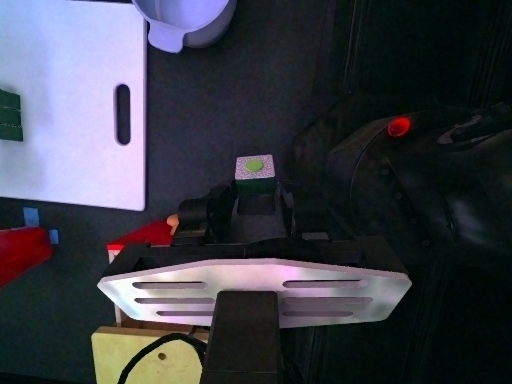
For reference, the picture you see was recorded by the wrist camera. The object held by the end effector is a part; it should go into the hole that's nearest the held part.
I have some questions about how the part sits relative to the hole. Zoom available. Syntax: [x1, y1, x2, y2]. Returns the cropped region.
[200, 140, 300, 240]
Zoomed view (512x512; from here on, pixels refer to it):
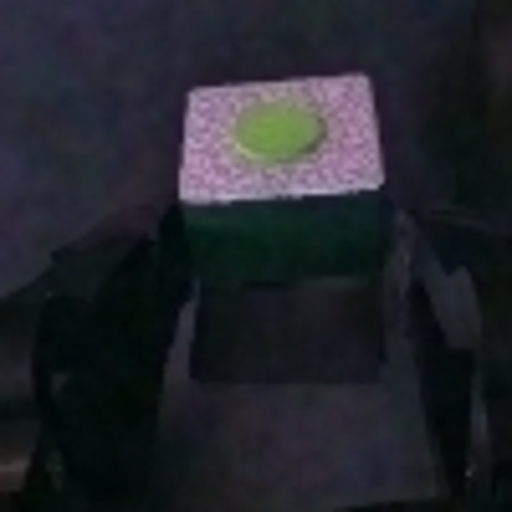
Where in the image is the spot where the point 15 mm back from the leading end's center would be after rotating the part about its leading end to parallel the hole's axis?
[287, 159]
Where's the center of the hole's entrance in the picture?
[289, 310]
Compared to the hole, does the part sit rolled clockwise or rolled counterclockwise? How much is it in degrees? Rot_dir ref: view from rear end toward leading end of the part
3 deg counterclockwise
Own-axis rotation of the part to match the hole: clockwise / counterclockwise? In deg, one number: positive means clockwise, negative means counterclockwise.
3
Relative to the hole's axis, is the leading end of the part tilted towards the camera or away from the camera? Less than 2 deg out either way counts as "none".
none
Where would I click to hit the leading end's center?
[289, 218]
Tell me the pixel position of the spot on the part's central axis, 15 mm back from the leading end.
[283, 160]
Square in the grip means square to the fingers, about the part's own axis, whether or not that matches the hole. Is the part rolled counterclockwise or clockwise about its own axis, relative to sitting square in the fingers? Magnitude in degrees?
2 deg counterclockwise
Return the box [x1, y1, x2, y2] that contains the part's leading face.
[195, 156, 390, 290]
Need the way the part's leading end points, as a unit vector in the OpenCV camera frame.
[0.09, 0.73, 0.68]
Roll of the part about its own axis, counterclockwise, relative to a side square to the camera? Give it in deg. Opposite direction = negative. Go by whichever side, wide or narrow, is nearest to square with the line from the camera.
-3
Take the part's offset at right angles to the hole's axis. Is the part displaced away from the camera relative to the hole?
Yes
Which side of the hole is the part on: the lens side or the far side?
the far side
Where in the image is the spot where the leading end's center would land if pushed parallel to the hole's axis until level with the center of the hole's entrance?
[292, 299]
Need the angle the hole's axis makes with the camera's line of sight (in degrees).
45
